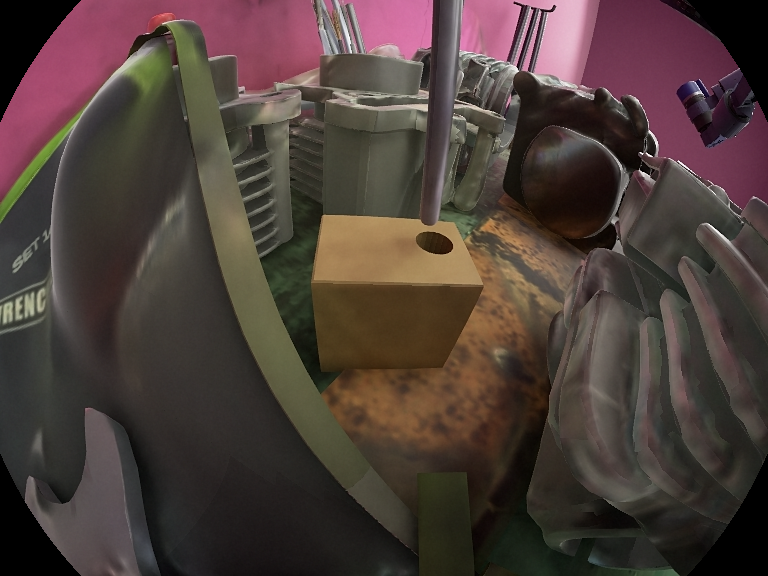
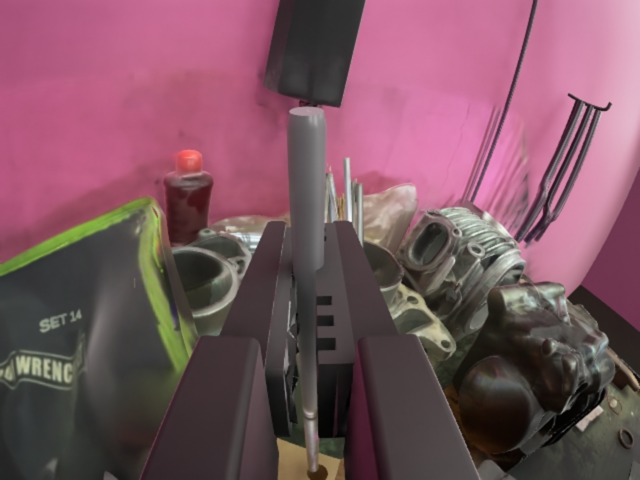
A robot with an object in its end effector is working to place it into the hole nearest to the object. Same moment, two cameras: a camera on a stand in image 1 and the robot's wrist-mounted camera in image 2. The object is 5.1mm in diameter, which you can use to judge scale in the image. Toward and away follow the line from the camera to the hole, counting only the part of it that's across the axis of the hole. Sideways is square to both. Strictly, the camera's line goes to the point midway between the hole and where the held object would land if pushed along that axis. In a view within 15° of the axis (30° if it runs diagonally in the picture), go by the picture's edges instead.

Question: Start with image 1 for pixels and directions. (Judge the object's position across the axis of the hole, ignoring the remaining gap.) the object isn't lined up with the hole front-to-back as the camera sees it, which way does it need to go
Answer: back, away from the camera
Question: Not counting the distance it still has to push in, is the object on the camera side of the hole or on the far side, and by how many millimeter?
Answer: On the camera side, 2.3 mm.
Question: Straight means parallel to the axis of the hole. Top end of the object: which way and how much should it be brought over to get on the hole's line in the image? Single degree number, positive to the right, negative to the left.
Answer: 4.4°
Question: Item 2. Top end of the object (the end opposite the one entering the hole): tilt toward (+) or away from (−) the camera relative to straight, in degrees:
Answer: 12.9°
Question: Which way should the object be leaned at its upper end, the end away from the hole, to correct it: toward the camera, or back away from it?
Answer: Back away from it
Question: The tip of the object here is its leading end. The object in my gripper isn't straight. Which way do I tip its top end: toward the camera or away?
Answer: Away from the camera.
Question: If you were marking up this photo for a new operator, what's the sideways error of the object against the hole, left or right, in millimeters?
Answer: Left, 3.0 mm
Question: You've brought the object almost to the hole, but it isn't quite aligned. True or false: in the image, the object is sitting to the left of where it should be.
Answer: True
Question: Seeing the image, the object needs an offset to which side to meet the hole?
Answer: The right
